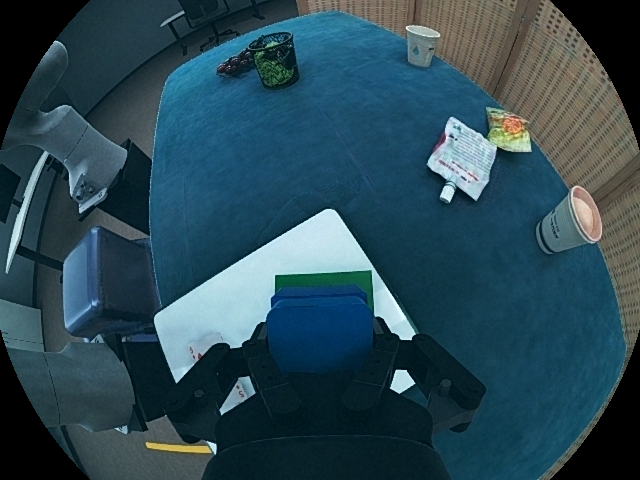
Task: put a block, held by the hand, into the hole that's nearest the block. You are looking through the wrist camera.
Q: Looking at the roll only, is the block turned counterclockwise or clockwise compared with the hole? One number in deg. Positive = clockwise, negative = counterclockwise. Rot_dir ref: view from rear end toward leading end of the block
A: 0
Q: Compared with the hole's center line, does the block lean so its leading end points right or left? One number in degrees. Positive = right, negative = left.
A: -7
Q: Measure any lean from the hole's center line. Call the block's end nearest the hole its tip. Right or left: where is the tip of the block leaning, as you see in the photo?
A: left
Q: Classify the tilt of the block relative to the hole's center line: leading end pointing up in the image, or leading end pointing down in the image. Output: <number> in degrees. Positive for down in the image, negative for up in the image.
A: -17
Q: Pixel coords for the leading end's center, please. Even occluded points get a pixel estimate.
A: (320, 323)
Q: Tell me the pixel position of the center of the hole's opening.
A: (323, 322)
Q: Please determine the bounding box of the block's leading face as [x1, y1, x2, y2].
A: [279, 283, 358, 357]
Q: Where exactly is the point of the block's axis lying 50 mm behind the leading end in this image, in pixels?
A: (321, 348)
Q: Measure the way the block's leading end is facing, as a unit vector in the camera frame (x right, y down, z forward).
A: [0.00, 0.03, 1.00]
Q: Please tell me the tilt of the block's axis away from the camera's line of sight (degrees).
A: 19°
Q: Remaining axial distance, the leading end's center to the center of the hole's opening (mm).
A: Can't tell exactly from nearly end-on: about 11 to 33 mm. A look from the side would settle it.
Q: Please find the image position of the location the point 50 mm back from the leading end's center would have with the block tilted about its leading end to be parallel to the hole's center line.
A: (310, 325)
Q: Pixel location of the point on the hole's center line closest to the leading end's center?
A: (320, 322)
